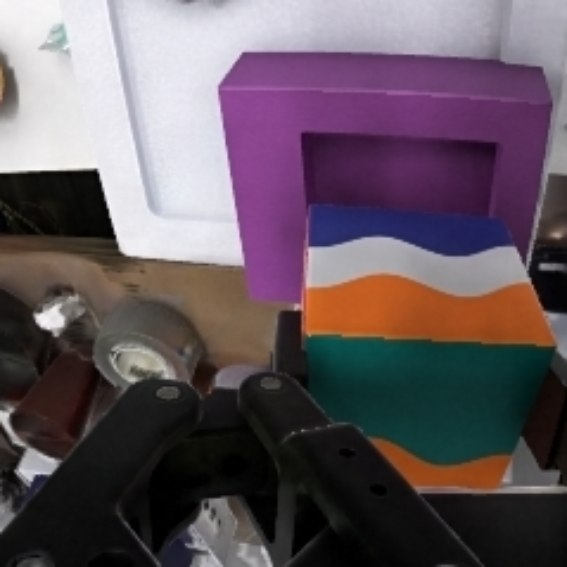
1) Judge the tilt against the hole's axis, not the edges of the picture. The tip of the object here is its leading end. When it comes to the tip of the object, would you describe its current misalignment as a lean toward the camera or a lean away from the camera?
Away
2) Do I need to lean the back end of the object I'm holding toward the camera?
No.
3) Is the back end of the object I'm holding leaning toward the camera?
Yes.
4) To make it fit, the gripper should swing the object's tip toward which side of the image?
Right
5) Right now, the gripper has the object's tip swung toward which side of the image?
Left
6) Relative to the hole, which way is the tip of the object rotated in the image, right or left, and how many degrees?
Left, 9.4 degrees
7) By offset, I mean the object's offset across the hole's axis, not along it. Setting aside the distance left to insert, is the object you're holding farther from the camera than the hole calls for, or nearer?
Farther
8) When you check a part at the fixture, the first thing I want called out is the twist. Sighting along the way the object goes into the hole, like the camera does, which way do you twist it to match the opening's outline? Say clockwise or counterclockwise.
counterclockwise
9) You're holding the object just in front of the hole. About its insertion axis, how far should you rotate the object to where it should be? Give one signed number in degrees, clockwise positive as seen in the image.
-6.4°
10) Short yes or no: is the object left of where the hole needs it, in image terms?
No
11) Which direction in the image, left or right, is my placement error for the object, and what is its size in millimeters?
Right, 1.8 mm
